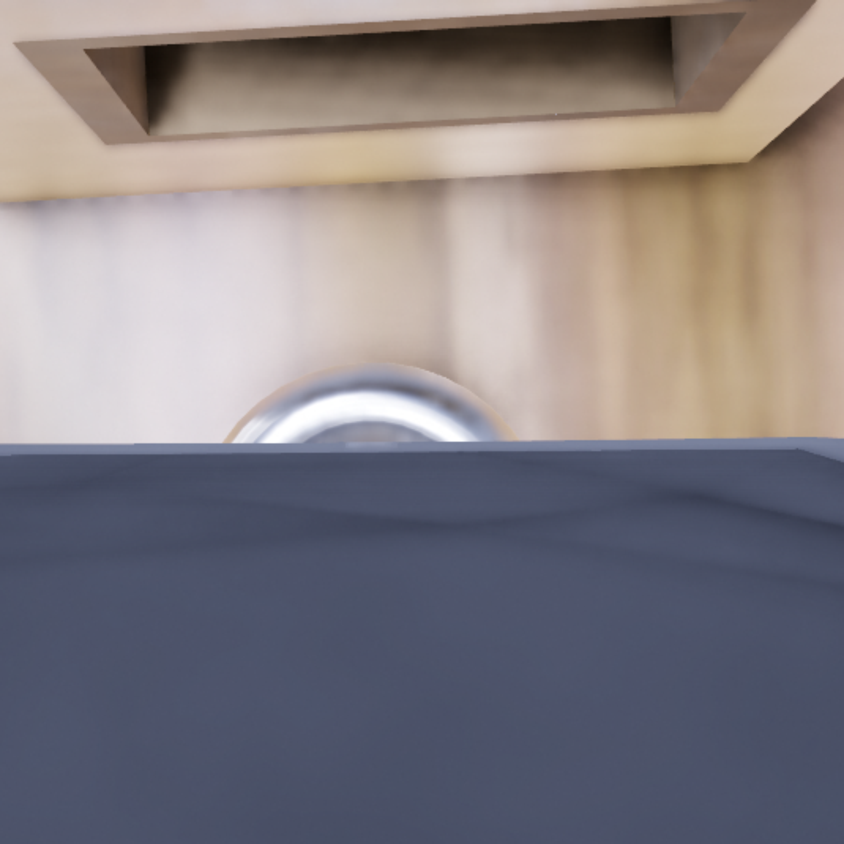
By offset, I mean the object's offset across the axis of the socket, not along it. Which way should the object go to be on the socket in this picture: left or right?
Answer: right
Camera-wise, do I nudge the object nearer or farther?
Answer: nearer
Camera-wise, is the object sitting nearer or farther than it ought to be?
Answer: farther
